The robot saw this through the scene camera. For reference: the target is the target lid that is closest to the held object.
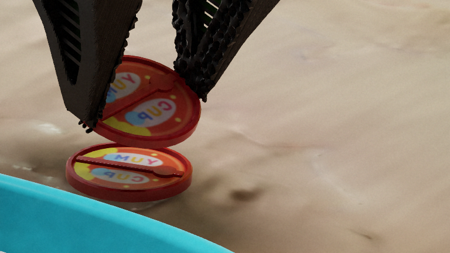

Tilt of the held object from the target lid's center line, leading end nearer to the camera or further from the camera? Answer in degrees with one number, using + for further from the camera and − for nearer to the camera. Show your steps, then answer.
Leading end at (134, 104)
10 mm back along its center line: (140, 83)
If it were straight, that would be at (135, 79)
The difference has a component of 2.8 px nearer to the camera
At about 0.9 px/mm, that's 2.8 / 0.9 = 3.1 mm
Its back end leans asin(3.1 / 10) = 18° that way, so its leading end points further from the camera
Answer: 18
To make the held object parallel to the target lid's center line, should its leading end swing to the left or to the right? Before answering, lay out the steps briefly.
Leading end at (134, 104)
10 mm back along its center line: (140, 83)
If it were straight, that would be at (135, 79)
The difference has a component of 5.1 px to the right
At about 2.68 px/mm, that's 5.1 / 2.68 = 1.9 mm
Its back end leans asin(1.9 / 10) = 11° that way, so its leading end points to the left
Answer: Right
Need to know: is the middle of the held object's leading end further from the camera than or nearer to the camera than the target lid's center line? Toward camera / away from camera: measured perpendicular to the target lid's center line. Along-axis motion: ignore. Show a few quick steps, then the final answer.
Leading end at (134, 104), target lid at (129, 164)
Gap along the axis ≈ 31.6 mm
Pushed straight on, it lands at (131, 180)
Its miss has a component of 16.1 px nearer to the camera
Scale that way ≈ 1.02 px/mm
Offset = 16.1 / 1.02 = 15.8 mm
Answer: Nearer
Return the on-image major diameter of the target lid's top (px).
127 px
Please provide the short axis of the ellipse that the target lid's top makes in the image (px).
49 px
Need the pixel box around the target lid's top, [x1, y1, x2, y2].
[66, 140, 192, 190]
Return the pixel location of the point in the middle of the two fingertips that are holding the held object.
(136, 105)
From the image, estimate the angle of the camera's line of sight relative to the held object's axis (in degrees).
52°
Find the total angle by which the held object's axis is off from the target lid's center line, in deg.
21°
